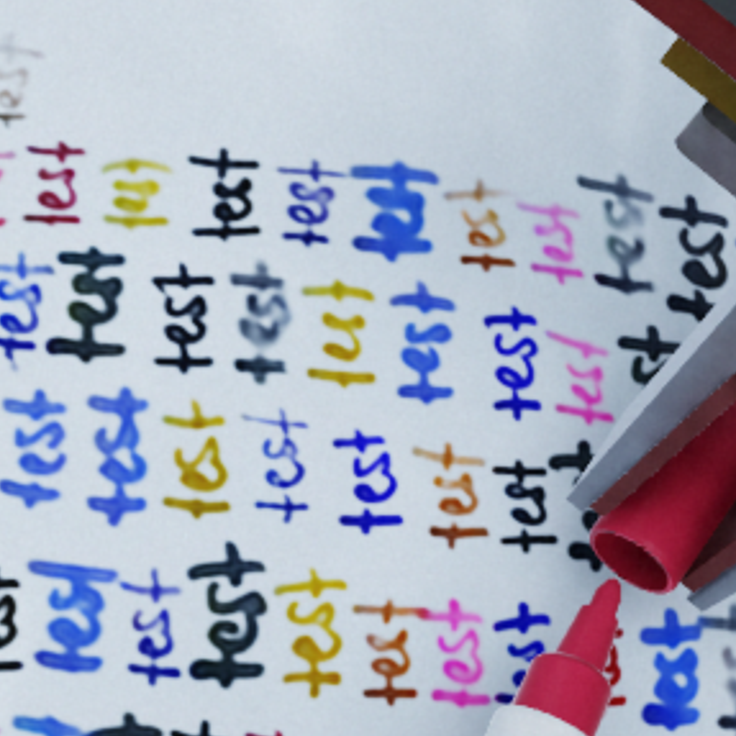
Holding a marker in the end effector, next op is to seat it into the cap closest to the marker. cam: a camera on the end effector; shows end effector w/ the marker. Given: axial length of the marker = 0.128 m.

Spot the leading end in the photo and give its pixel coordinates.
(616, 578)
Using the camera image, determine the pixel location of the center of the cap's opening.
(630, 562)
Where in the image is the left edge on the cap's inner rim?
(594, 536)
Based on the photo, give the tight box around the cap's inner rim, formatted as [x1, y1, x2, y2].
[593, 532, 668, 590]
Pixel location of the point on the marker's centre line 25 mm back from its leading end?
(553, 720)
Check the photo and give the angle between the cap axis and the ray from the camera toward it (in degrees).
66°
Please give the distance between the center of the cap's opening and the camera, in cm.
21.7 cm
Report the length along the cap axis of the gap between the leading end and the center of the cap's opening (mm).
5.7 mm
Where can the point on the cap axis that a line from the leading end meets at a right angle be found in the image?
(611, 589)
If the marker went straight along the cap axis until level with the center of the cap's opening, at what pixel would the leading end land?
(635, 550)
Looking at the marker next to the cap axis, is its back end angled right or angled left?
Right
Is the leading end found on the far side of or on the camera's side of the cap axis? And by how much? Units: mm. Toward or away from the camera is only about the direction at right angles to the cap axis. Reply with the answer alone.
Camera's side, 4.8 mm
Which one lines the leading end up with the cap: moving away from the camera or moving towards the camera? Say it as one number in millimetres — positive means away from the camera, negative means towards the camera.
+4.8
